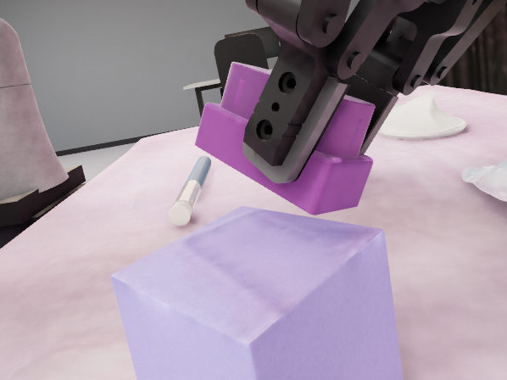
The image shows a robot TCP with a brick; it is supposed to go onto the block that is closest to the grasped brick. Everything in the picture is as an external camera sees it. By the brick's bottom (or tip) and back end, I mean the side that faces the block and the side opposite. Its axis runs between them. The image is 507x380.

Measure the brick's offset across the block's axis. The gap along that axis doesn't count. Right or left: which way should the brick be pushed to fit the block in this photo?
It should be pushed to the left.
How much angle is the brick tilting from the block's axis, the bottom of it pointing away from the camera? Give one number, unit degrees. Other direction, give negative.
4
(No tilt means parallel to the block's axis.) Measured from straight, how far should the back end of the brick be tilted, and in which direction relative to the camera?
4°, away from the camera
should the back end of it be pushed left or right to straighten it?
left
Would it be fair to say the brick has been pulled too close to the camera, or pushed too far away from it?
pushed
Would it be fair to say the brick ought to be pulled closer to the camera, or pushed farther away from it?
pulled
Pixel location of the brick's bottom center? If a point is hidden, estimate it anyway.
(270, 173)
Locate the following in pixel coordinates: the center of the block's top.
(244, 251)
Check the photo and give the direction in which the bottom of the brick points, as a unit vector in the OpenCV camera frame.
[-0.26, 0.94, 0.22]
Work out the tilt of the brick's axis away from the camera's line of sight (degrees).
73°
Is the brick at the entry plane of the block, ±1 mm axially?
No
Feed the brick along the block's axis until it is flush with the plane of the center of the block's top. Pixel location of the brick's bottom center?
(279, 221)
